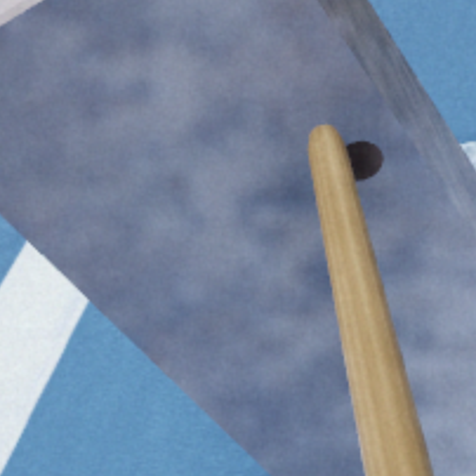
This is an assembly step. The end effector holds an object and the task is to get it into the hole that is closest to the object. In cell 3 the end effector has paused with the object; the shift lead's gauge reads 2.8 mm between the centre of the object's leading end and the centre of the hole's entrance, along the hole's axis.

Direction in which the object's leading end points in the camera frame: [-0.18, -0.57, 0.80]
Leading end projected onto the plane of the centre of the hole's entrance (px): [320, 120]
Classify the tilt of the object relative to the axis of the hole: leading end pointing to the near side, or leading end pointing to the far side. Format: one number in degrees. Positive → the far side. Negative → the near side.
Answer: +4
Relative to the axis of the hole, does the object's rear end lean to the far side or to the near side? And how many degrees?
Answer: Near side, 4°
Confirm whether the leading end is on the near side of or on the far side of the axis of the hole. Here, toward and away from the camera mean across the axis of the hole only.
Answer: Near side
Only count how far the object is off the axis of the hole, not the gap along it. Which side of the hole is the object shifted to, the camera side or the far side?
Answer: The camera side, 6.3 mm.
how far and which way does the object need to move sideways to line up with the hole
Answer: 3.0 mm right
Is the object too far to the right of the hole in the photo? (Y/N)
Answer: N
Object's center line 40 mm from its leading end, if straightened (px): [392, 416]
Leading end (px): [323, 134]
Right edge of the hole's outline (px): [383, 155]
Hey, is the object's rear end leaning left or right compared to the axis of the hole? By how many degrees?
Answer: Left, 1°
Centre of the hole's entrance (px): [359, 161]
